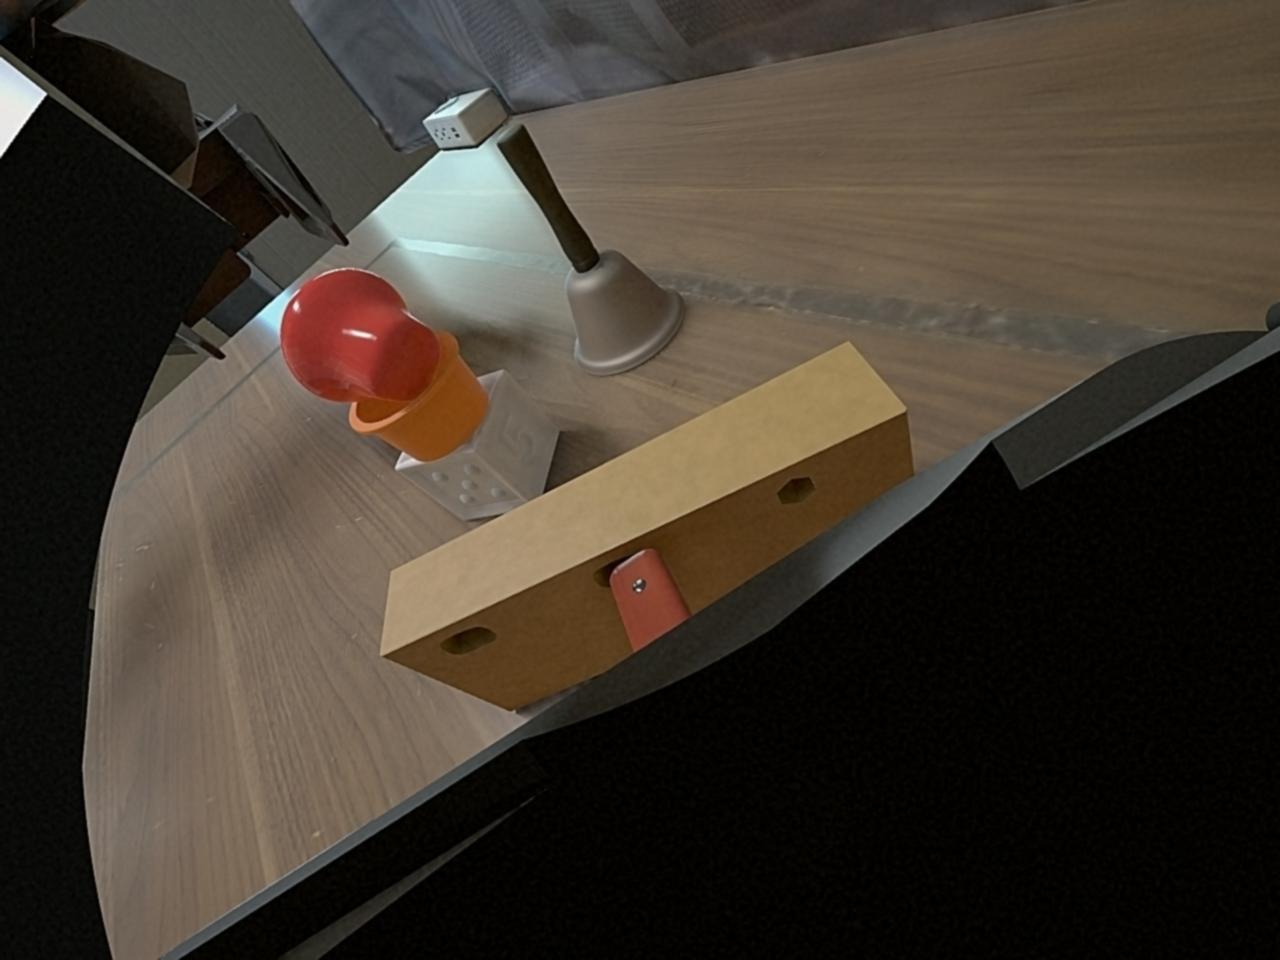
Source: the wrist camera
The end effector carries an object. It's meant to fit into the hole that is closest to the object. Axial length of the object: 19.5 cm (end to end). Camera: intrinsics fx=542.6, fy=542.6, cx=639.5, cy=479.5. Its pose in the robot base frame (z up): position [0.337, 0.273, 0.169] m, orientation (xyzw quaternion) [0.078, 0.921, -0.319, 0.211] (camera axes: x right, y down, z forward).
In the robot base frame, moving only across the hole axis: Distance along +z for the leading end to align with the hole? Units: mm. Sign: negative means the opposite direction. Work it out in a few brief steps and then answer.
Move right ≈ -4.4 mm, along [-0.92, -0.20, -0.34]
Move farther from the camera ≈ 7.0 mm, along [0.34, 0.07, -0.94]
z: -4.4 × -0.34 + 7.0 × -0.94 = -5.1 mm
Final answer: -5.1
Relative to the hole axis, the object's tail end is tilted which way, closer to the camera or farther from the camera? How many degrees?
14 degrees closer
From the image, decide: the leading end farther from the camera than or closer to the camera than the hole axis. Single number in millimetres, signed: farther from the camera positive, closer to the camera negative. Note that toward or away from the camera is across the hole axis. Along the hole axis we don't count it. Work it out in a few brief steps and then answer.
Leading end at (635, 564), hole at (621, 570)
Gap along the axis ≈ 3.7 mm
Pushed straight in, it lands at (632, 554)
Its miss has a component of 13.3 px closer to the camera
Scale that way ≈ 1.92 px/mm
Offset = 13.3 / 1.92 = 6.9 mm
Final answer: -6.9
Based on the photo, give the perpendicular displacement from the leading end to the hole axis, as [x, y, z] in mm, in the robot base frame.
[6.3, 1.4, -5.0]
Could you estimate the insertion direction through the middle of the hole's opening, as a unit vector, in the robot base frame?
[0.21, -0.98, 0.00]
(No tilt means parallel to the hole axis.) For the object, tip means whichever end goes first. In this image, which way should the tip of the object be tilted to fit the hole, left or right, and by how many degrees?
Right, 6 degrees
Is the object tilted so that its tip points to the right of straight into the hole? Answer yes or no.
no
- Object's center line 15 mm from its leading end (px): (650, 600)
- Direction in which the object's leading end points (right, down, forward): [-0.28, -0.50, 0.82]
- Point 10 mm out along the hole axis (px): (627, 599)
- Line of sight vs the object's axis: 43 degrees
